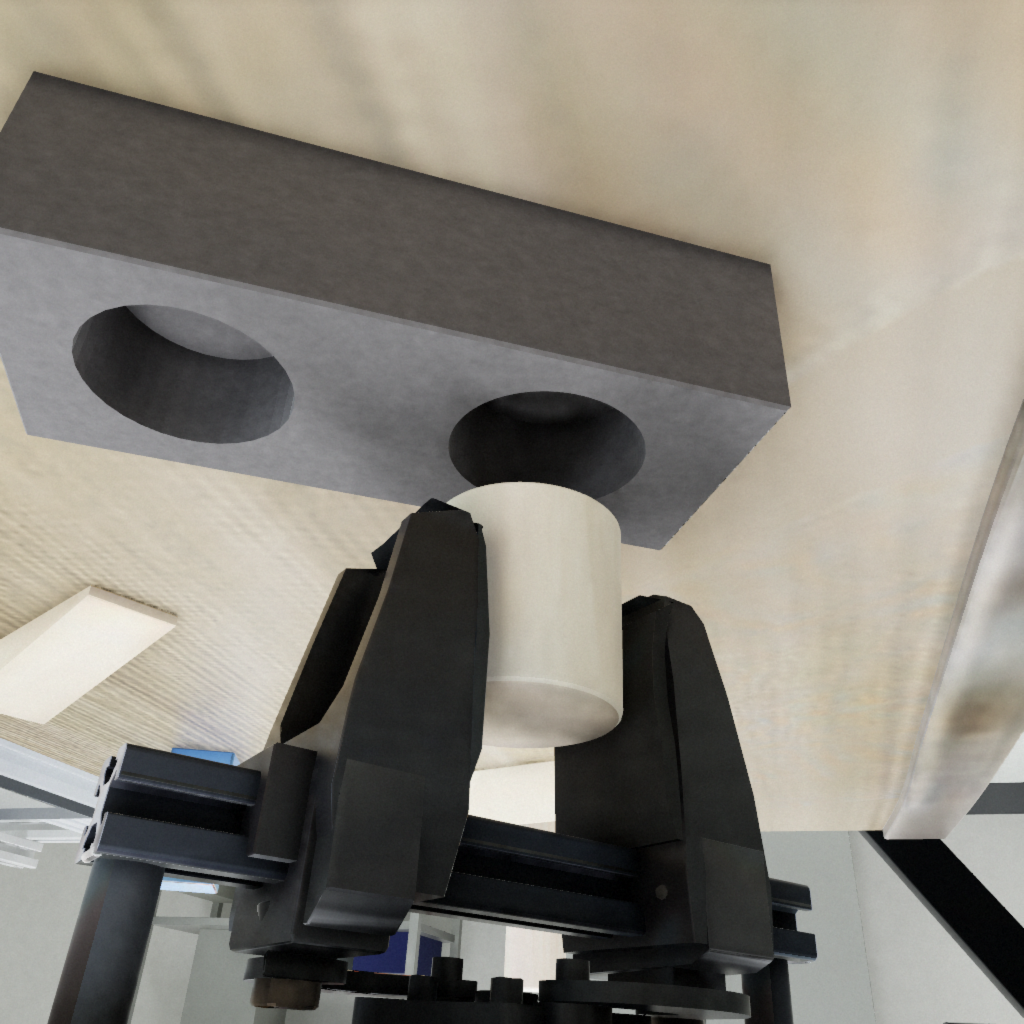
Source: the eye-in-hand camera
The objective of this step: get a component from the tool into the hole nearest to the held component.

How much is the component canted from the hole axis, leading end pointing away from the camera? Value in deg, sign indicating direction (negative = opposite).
0
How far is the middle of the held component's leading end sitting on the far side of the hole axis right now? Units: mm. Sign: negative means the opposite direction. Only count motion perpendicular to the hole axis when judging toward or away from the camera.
1.5
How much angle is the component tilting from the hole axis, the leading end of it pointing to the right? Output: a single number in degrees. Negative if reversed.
0
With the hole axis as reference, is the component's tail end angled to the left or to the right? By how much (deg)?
0°
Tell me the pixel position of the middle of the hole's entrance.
[546, 453]
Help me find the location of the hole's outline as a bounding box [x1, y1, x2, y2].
[448, 391, 645, 505]
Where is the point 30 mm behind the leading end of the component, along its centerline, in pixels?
[517, 718]
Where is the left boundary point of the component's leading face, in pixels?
[433, 528]
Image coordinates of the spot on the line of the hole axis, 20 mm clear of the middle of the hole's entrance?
[542, 562]
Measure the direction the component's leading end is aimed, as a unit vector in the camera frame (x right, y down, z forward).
[0.05, -0.85, 0.52]
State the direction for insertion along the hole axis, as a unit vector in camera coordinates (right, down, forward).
[0.05, -0.85, 0.52]
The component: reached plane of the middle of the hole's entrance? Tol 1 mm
No
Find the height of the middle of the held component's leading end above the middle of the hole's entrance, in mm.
14.0 mm
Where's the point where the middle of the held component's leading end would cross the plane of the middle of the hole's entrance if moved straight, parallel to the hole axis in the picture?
[529, 458]
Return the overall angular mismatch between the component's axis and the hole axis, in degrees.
1°
